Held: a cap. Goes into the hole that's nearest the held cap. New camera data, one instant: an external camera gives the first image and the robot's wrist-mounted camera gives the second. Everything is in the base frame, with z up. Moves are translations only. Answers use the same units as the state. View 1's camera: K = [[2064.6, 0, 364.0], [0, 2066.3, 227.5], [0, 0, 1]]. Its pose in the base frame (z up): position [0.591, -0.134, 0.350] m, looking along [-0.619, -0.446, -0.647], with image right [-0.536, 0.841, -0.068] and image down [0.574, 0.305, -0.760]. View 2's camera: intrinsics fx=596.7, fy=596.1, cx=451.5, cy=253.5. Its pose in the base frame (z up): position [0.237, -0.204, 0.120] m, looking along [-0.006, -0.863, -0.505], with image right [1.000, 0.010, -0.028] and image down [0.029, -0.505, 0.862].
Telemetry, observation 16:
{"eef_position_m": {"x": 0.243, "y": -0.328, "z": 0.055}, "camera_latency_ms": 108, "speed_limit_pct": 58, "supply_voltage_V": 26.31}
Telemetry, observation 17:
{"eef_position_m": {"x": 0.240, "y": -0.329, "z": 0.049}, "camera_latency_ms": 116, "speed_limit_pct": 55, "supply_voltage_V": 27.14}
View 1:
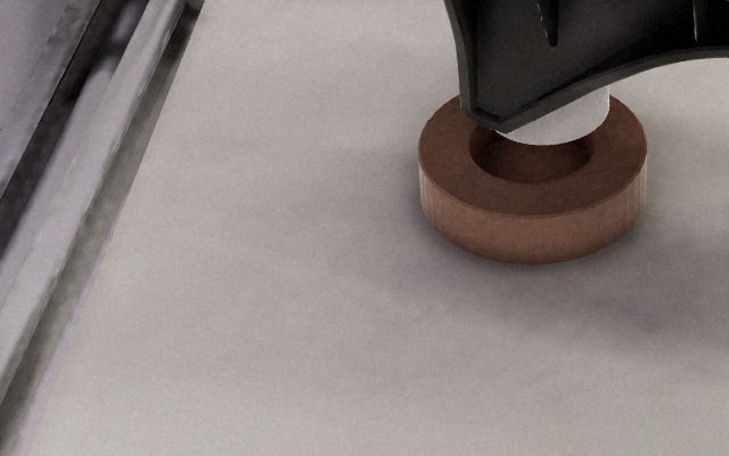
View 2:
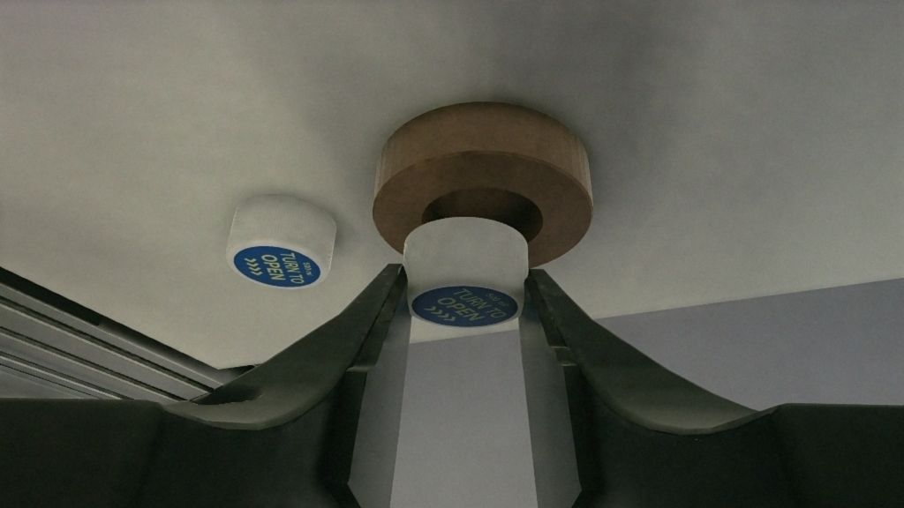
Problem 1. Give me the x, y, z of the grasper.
{"x": 0.240, "y": -0.329, "z": 0.049}
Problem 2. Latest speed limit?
55%
